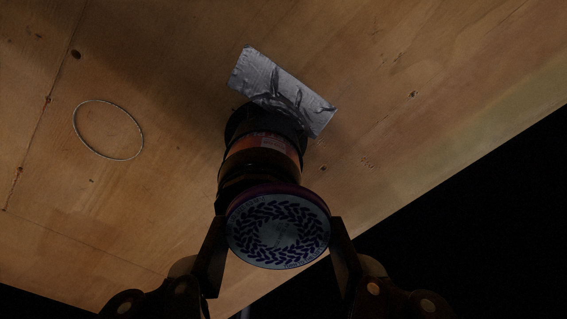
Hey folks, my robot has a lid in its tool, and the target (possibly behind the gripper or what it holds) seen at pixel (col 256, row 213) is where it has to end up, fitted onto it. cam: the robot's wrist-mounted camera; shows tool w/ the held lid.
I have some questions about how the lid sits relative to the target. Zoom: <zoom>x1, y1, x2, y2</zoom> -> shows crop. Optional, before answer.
<zoom>150, 59, 410, 319</zoom>
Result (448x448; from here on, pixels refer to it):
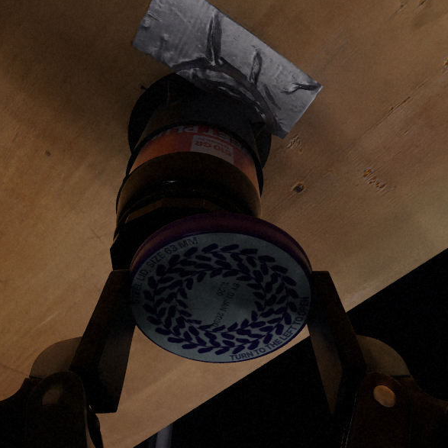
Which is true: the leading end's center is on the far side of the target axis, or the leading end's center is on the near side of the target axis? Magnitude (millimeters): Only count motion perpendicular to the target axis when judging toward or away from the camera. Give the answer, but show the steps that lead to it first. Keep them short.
Leading end at (221, 287), target at (183, 266)
Gap along the axis ≈ 13.9 mm
Pushed straight on, it lands at (221, 260)
Its miss has a component of 7.8 px to the near side
Scale that way ≈ 1.86 px/mm
Offset = 7.8 / 1.86 = 4.2 mm
=> Near side, 4.2 mm
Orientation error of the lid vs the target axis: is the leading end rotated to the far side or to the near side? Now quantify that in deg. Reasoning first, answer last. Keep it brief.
Leading end at (221, 287)
10 mm back along its center line: (220, 309)
If it were straight, that would be at (221, 309)
The difference has a component of 0.2 px to the near side
At about 2.03 px/mm, that's 0.2 / 2.03 = 0.1 mm
Its tail end leans asin(0.1 / 10) = 1° that way, so its leading end points to the far side
=> Far side, 1°
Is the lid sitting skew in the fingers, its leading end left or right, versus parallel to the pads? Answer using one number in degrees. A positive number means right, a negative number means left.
0
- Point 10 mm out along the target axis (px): (181, 285)
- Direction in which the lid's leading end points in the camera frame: [-0.01, -0.46, 0.89]
